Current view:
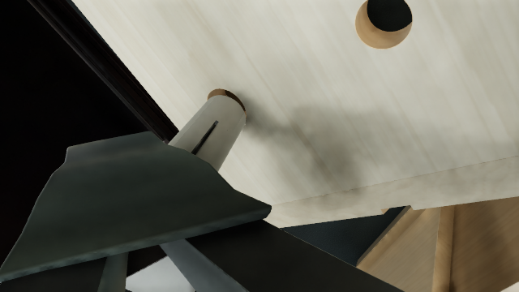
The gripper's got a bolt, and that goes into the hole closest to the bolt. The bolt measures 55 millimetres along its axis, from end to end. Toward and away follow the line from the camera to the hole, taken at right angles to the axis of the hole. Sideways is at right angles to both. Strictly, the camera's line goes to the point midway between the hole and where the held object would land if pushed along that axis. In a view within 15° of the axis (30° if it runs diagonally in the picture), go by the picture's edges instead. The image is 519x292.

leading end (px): [225, 113]
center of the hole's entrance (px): [226, 109]
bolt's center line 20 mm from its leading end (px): [197, 152]
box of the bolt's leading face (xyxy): [205, 94, 246, 131]
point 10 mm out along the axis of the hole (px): [210, 124]
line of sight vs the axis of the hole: 47°
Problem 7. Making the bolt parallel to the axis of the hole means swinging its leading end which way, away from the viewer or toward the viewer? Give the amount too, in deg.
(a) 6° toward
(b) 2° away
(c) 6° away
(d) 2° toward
a
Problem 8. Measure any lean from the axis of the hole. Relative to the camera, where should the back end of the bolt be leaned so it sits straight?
Away from the camera
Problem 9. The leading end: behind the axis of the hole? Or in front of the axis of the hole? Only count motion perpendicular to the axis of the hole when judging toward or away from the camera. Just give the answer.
in front
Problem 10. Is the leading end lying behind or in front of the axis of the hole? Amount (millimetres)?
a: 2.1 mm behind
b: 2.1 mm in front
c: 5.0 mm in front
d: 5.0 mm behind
c
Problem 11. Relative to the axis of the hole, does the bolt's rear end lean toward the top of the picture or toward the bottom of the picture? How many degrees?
down, 6°
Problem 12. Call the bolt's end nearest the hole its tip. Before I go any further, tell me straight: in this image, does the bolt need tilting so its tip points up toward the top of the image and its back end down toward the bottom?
No
